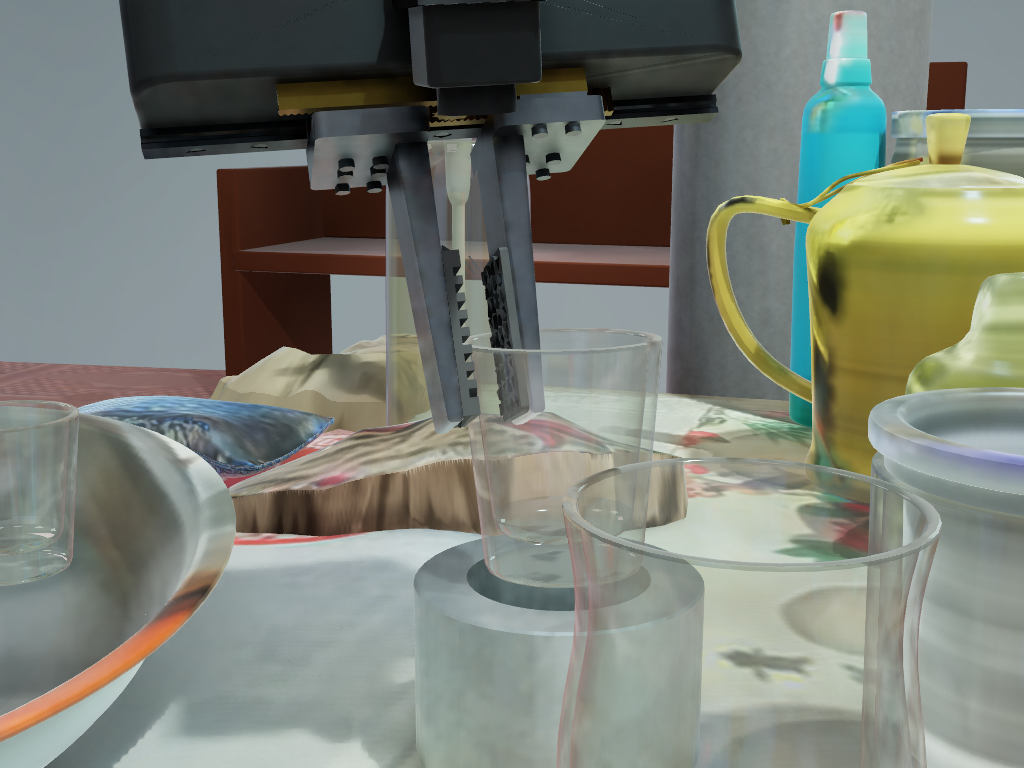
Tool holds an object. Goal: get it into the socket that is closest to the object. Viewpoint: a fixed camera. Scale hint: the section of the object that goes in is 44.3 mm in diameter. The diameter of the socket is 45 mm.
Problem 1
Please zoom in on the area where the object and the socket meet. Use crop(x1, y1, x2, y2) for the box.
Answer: crop(380, 300, 780, 700)
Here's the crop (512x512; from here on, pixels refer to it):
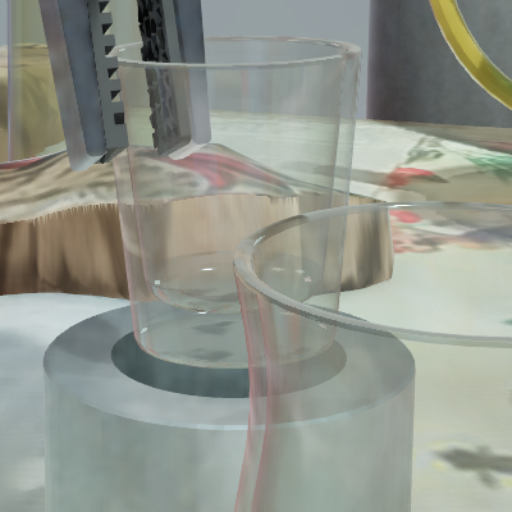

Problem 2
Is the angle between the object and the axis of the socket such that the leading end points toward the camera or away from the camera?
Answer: Toward

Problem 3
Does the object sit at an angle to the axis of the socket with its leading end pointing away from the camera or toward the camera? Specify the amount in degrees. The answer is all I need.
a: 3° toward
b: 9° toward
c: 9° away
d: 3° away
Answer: a

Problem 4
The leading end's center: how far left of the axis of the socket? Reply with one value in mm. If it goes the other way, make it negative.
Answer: -1.2

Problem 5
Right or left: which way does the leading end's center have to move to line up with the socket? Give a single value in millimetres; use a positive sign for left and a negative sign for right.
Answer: 1.2

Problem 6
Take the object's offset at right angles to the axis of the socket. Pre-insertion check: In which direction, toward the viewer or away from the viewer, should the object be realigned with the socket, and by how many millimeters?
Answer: Away from the viewer, 1.4 mm

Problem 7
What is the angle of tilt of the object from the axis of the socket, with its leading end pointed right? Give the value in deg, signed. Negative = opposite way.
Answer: 1

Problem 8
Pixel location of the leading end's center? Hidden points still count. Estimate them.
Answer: (235, 340)

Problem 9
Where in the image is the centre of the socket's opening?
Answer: (228, 353)

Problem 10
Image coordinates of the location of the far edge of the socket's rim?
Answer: (229, 314)

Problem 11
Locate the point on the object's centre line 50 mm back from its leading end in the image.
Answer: (230, 79)

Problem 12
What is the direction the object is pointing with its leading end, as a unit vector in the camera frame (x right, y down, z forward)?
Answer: [0.02, 0.99, 0.15]

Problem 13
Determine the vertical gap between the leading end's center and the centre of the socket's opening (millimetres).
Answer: 3.1 mm

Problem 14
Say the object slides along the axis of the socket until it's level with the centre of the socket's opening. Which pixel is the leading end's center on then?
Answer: (235, 356)

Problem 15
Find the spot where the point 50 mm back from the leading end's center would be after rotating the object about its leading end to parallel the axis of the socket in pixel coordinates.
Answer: (237, 81)
